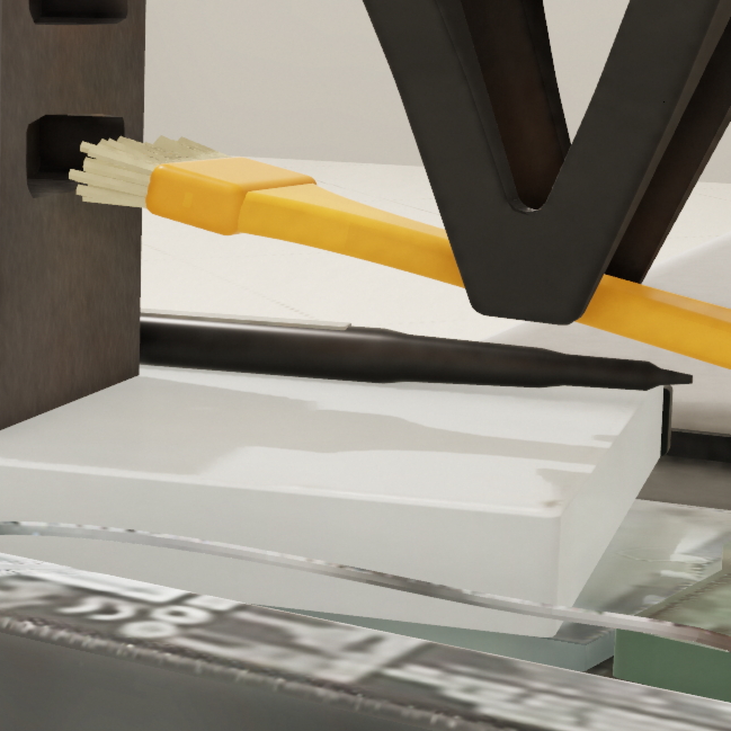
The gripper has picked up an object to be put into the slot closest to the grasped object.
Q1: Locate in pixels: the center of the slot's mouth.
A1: (78, 151)
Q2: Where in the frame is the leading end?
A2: (124, 162)
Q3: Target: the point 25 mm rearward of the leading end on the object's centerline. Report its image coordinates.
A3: (272, 205)
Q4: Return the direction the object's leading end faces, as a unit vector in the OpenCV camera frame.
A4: [-0.88, -0.28, 0.39]
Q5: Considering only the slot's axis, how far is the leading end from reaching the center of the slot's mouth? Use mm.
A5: 7 mm
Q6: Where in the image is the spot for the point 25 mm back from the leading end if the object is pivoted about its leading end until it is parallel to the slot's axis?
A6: (282, 168)
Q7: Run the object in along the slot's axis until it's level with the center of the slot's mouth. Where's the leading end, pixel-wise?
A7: (84, 161)
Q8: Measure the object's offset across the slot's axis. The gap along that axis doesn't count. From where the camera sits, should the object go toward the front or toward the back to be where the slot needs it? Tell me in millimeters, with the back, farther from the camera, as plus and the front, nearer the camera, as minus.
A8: -2 mm
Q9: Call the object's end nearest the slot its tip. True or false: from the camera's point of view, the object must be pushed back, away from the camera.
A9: False
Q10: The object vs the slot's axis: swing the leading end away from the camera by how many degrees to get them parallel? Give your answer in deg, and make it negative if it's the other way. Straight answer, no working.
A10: -5
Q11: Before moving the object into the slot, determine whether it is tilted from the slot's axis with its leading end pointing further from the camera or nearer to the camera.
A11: Further
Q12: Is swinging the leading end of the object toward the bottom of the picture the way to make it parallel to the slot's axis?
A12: Yes
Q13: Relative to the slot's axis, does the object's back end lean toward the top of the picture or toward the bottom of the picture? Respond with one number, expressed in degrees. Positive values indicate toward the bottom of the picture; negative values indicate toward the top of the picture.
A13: 12
